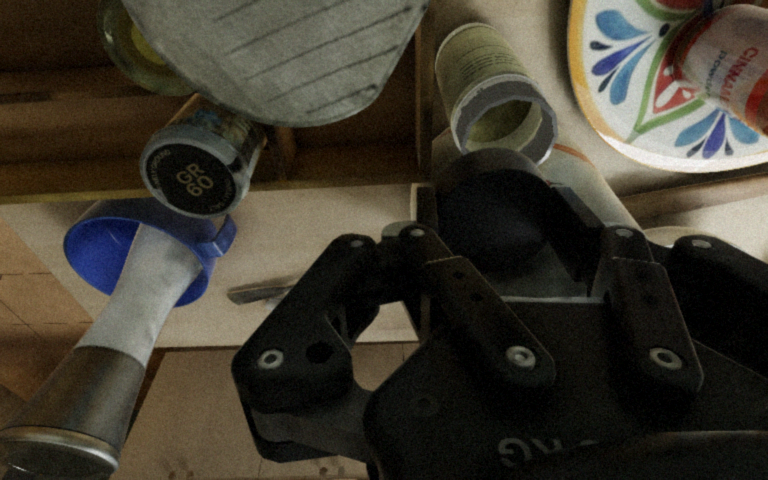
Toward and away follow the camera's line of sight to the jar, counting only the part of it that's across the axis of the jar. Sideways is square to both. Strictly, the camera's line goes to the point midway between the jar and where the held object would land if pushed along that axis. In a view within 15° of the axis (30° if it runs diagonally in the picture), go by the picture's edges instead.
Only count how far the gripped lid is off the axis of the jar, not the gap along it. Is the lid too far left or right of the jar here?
left

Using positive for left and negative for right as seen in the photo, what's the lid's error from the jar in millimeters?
+19 mm

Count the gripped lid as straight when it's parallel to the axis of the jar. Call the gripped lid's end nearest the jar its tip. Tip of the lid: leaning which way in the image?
Left

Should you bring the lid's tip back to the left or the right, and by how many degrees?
The right, 2.5°

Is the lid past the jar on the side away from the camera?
Yes

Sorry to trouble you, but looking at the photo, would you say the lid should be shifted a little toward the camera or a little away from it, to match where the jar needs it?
toward

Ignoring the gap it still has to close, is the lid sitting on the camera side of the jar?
No

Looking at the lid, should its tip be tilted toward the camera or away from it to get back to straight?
toward

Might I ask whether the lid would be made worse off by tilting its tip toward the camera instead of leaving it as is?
No
